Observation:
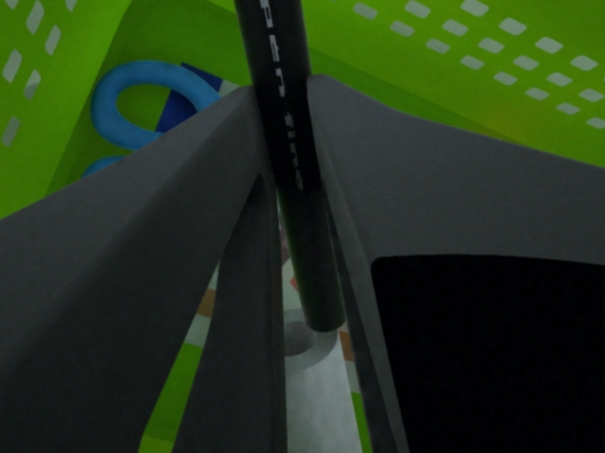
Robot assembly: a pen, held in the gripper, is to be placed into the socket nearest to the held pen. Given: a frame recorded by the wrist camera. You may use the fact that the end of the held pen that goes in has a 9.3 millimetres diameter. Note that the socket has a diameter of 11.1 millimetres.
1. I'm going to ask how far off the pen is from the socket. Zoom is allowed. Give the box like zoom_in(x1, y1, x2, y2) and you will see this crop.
zoom_in(250, 160, 460, 370)
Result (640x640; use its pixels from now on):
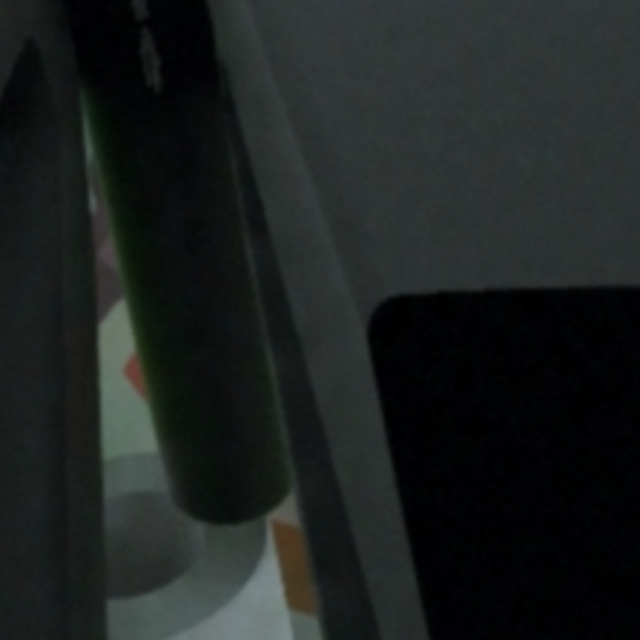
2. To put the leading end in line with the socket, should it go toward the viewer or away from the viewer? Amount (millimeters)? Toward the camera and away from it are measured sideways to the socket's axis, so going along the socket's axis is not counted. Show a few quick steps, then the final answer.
Leading end at (232, 481), socket at (130, 542)
Gap along the axis ≈ 5.0 mm
Pushed straight in, it lands at (243, 534)
Its miss has a component of 19.4 px toward the viewer
Scale that way ≈ 9.37 px/mm
Offset = 19.4 / 9.37 = 2.1 mm
Answer: 2.1 mm away
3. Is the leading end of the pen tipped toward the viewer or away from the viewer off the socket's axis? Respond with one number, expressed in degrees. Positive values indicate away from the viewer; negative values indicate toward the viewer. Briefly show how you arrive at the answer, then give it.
Leading end at (232, 481)
30 mm back along its center line: (166, 122)
If it were straight, that would be at (152, 101)
The difference has a component of 21.3 px toward the viewer
At about 7.04 px/mm, that's 21.3 / 7.04 = 3.0 mm
Its back end leans asin(3.0 / 30) = 6° that way, so its leading end points away from the viewer
Answer: +6
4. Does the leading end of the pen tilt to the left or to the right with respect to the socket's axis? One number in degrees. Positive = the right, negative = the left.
-1
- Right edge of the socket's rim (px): (204, 524)
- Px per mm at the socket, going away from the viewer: 9.2
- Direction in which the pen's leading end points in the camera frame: [0.16, 0.81, 0.56]
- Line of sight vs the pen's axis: 44°
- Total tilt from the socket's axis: 6°
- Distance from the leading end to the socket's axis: 8.5 mm
